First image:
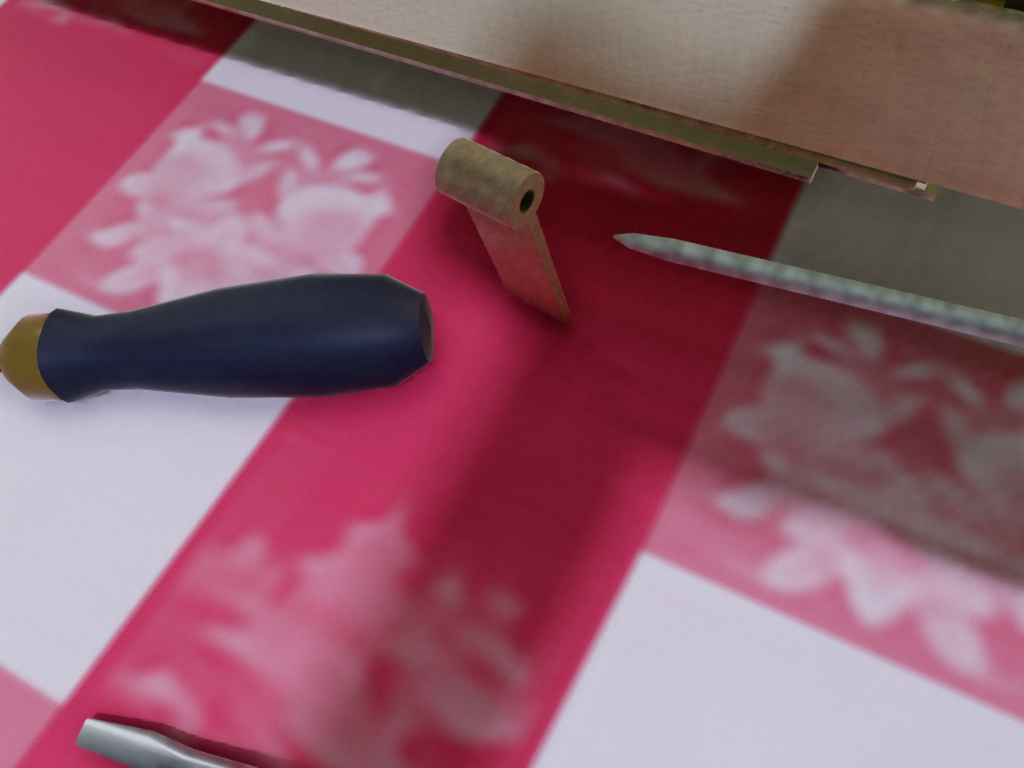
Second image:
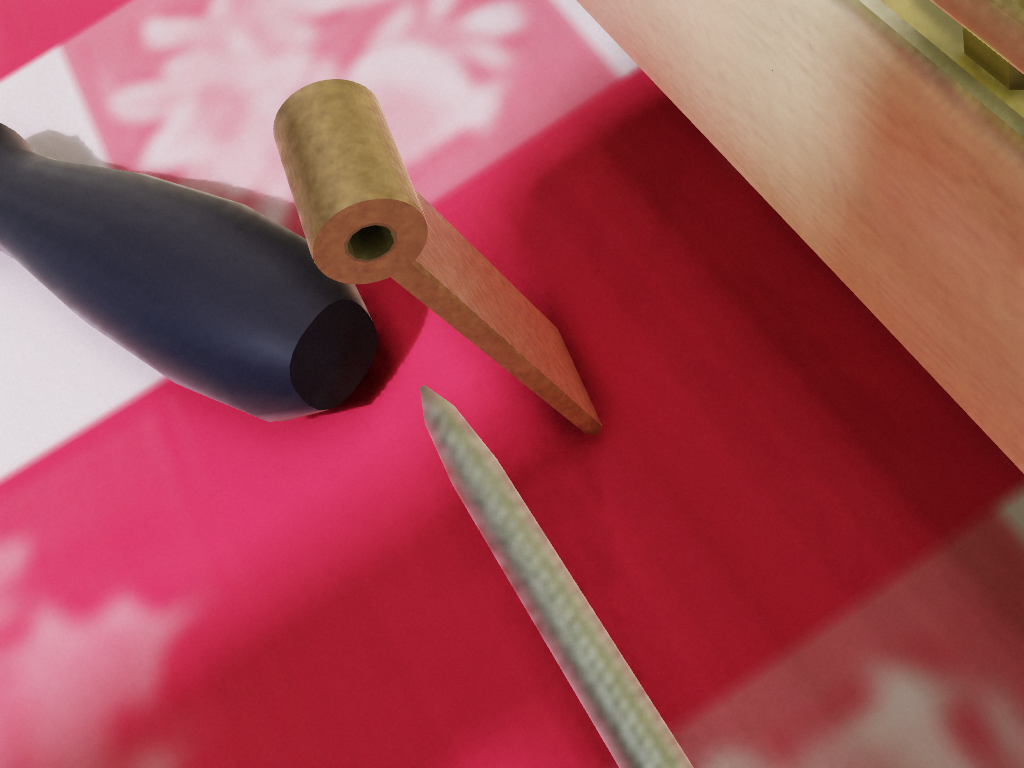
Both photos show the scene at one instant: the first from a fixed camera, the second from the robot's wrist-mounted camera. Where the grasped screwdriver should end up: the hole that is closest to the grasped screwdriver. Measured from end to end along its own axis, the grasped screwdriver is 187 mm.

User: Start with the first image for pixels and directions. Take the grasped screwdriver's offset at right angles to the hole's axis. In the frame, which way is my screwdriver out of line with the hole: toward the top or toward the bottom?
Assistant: top
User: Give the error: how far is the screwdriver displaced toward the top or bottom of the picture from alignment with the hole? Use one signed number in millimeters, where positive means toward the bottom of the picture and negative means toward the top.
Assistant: -1 mm
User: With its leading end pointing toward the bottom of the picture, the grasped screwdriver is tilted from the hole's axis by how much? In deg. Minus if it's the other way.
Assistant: 11
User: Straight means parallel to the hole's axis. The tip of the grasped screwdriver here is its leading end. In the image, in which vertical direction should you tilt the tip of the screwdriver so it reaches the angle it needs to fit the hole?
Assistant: Up
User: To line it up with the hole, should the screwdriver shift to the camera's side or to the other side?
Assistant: the other side
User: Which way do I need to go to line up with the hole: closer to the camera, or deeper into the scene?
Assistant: Deeper into the scene.
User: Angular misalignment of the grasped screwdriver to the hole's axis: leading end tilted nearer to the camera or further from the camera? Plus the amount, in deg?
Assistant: 1 degree nearer
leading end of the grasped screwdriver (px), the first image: (613, 236)
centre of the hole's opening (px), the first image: (526, 201)
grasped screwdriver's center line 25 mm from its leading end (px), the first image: (735, 265)
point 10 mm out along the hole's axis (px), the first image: (566, 220)
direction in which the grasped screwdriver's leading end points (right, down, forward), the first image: [-0.88, -0.28, 0.39]
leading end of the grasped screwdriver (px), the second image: (423, 388)
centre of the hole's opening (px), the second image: (371, 242)
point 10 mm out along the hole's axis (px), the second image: (395, 311)
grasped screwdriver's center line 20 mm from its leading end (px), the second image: (513, 535)
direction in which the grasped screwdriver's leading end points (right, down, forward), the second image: [-0.43, -0.63, 0.65]
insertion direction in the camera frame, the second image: [-0.32, -0.76, 0.56]
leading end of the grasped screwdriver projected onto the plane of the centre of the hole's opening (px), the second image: (367, 232)
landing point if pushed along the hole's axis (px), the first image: (527, 194)
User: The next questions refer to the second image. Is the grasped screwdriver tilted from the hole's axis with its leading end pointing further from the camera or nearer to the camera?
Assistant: further
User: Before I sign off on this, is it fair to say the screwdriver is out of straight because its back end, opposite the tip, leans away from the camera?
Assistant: No
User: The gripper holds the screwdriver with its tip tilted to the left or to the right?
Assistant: The tip is tilted to the left.
